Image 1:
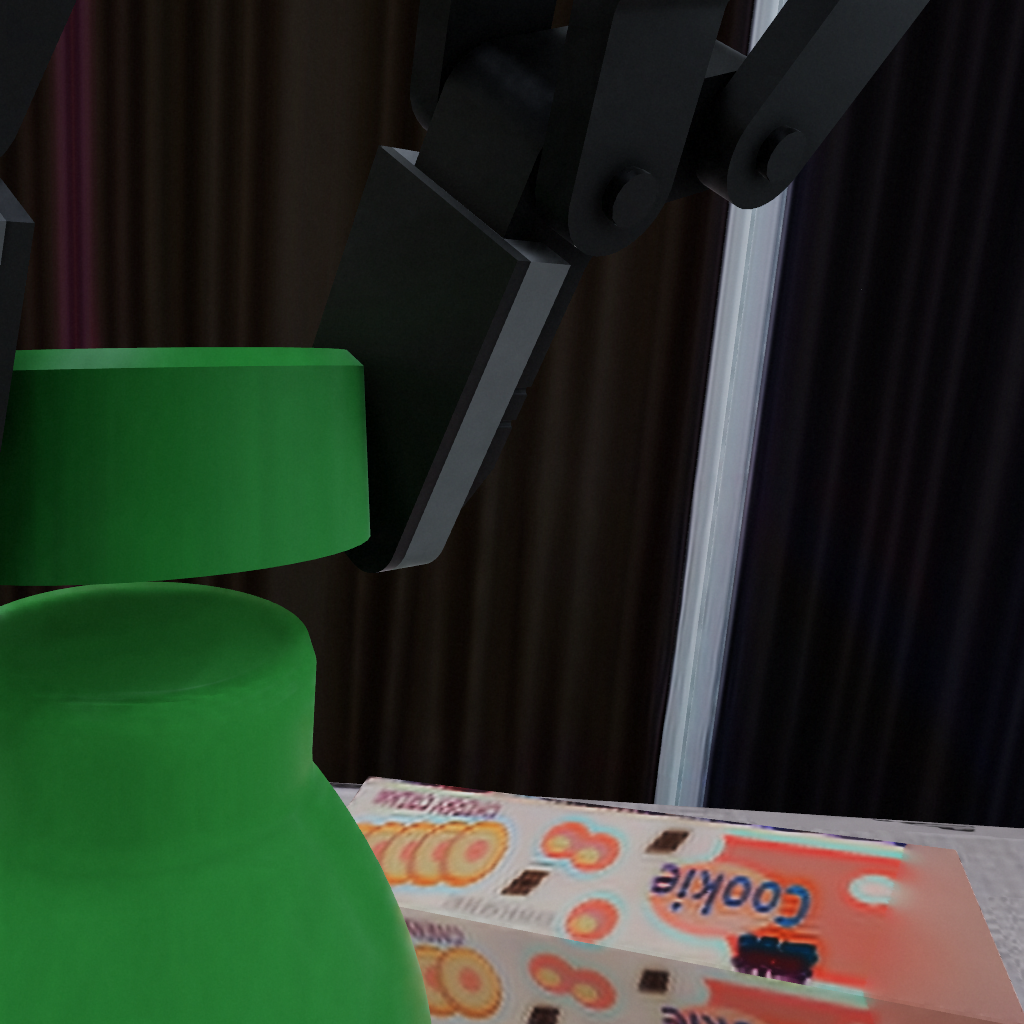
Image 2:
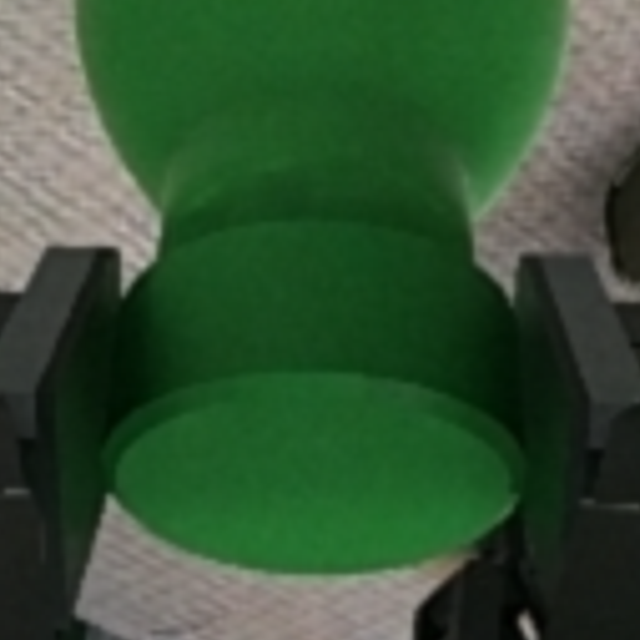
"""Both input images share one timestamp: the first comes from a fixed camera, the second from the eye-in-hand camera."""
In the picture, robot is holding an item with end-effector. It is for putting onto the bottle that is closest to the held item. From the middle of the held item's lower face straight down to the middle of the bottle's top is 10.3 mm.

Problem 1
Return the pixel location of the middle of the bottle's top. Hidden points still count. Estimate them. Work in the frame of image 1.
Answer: (141, 635)

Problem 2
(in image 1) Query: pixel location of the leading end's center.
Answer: (154, 543)

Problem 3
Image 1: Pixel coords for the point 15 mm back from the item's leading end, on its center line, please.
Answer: (143, 381)

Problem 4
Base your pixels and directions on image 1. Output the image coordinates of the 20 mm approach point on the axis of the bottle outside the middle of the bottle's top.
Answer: (143, 434)

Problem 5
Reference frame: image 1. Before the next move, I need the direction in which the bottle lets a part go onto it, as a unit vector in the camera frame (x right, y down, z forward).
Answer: [-0.10, 0.96, 0.25]

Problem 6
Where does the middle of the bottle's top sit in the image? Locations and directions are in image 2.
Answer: (315, 288)

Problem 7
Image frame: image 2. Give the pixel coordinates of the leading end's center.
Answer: (317, 339)

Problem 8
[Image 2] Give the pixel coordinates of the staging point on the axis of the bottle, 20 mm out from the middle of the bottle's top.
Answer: (310, 435)

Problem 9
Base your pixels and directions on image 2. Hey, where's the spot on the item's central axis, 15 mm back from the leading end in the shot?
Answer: (313, 472)

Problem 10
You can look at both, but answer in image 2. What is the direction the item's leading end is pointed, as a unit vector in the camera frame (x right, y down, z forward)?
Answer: [0.02, -0.71, 0.71]

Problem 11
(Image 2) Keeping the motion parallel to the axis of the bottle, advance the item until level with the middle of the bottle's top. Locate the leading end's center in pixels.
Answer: (319, 267)

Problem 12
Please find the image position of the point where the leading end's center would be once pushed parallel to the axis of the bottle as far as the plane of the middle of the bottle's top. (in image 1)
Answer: (152, 646)

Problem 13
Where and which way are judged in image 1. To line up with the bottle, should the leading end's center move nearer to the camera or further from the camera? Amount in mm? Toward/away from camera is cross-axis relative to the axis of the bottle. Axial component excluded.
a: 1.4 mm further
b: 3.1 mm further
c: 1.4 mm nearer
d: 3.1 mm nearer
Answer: b

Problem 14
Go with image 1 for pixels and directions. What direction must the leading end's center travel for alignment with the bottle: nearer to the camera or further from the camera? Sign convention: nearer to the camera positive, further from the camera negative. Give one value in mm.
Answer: -3.1

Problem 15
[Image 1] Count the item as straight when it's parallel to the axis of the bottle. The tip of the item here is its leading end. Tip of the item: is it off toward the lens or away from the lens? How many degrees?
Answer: Toward the lens, 8.9°

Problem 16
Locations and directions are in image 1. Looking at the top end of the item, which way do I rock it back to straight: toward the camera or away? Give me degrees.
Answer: Toward the camera, 8.9°

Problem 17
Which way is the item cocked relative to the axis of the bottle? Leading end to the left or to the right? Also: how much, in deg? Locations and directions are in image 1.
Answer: right, 4.2°

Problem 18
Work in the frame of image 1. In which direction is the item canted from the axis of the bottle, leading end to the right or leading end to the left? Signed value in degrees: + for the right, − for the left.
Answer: 4.2

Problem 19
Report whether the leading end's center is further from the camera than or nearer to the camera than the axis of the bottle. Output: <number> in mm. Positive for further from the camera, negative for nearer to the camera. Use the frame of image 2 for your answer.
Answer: -3.2

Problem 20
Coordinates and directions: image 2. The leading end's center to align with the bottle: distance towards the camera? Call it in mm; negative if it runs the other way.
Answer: -3.2
